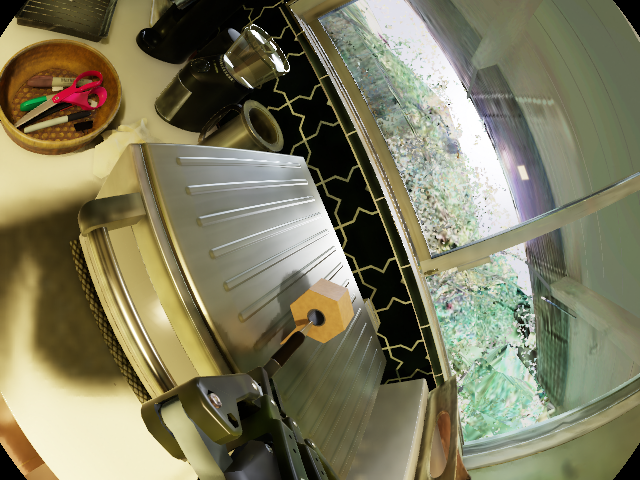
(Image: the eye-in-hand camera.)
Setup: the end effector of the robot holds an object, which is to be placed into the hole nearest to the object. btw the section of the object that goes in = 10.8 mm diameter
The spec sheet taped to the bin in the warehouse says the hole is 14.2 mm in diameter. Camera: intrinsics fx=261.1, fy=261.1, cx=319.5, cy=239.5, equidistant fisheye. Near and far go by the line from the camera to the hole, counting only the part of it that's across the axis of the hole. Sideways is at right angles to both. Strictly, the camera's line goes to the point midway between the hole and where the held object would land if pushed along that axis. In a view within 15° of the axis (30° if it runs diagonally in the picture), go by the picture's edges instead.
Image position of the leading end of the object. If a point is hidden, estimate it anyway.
[312, 322]
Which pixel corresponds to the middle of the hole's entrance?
[316, 317]
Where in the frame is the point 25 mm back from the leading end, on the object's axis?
[294, 342]
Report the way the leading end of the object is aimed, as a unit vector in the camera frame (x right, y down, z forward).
[0.54, -0.45, 0.71]
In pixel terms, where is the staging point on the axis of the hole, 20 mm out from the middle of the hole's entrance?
[305, 329]
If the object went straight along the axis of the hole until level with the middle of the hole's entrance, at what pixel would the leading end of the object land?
[314, 319]
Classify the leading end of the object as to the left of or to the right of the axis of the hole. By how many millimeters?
0.1 mm left
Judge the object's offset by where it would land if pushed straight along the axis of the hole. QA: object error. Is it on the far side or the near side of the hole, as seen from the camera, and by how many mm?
Far side, 2.8 mm
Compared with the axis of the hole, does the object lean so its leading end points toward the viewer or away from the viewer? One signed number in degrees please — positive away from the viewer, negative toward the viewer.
-20
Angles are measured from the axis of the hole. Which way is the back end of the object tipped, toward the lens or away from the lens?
Away from the lens
